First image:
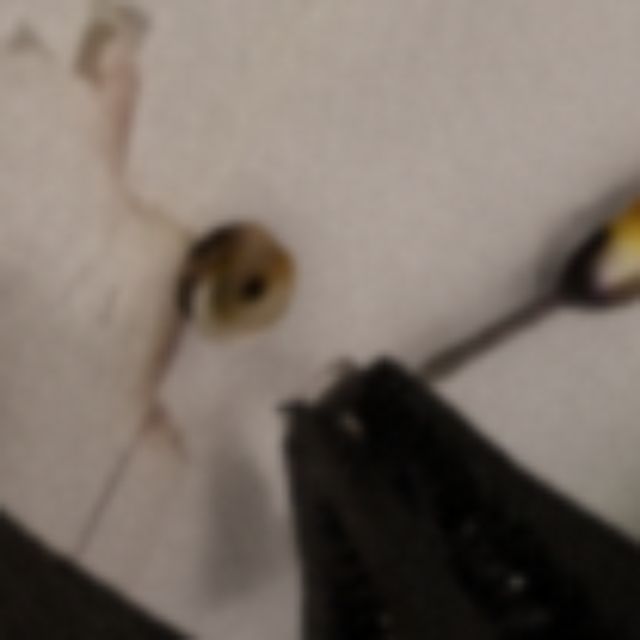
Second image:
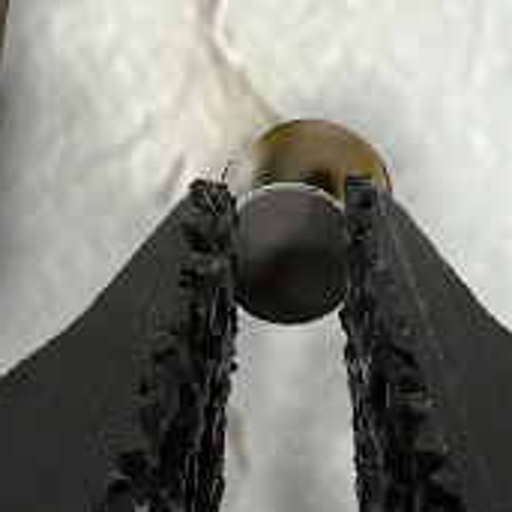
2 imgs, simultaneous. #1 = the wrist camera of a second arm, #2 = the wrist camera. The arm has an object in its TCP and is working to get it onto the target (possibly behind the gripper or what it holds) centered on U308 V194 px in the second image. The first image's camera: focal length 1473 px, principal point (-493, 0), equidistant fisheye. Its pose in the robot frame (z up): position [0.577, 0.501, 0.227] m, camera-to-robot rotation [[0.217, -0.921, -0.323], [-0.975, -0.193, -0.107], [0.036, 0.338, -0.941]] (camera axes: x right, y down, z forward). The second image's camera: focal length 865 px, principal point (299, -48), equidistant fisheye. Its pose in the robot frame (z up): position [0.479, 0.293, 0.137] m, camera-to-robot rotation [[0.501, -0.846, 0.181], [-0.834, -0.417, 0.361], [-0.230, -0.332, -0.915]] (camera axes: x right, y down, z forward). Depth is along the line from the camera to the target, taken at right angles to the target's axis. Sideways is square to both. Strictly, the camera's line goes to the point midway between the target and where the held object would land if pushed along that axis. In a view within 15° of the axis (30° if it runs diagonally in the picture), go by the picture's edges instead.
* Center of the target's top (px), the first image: (246, 295)
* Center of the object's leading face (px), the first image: (321, 392)
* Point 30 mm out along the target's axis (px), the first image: (318, 379)
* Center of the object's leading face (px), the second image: (289, 250)
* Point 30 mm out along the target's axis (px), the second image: (251, 177)
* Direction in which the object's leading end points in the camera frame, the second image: [0.00, 0.09, 1.00]
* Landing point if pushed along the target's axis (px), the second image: (329, 250)
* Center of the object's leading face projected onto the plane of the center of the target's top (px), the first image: (262, 323)
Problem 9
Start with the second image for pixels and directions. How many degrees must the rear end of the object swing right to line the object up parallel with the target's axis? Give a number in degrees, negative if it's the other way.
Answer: -13
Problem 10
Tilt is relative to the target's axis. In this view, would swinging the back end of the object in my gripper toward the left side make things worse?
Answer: No
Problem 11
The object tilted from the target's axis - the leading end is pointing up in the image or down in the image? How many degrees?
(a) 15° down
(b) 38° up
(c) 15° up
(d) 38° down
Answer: c
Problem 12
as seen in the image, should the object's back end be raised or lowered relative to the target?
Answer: it should be raised.
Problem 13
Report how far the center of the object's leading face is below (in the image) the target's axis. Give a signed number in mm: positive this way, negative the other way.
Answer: 8
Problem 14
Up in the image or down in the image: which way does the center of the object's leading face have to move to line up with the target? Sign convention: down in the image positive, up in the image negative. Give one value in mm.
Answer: -8
